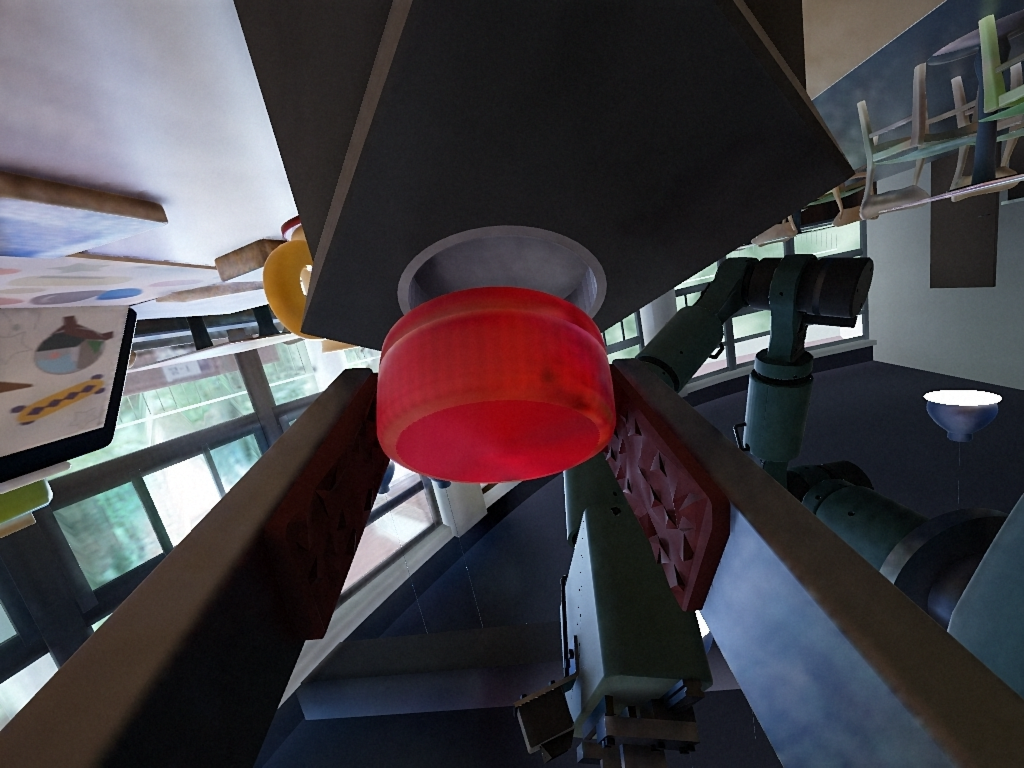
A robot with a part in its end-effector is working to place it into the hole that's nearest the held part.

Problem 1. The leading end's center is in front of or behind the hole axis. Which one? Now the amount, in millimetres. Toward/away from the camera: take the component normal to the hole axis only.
in front, 8.3 mm

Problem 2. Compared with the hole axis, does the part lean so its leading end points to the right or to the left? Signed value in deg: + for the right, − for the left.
0

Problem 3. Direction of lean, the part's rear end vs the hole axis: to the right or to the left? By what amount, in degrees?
0°

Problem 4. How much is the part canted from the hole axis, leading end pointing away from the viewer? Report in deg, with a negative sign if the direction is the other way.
+8

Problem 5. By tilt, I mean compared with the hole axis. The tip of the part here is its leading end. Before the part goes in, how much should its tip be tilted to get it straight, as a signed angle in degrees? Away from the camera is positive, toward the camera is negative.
-8°

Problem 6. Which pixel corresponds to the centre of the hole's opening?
(503, 304)

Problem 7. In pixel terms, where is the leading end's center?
(494, 365)

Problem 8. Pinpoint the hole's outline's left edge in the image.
(410, 309)

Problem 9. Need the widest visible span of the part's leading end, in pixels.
221 px

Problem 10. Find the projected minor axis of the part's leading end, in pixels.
130 px

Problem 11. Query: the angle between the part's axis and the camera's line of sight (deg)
55°

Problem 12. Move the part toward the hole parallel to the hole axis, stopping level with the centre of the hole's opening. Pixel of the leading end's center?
(490, 282)

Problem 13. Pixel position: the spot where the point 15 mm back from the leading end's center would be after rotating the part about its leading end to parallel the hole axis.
(498, 442)
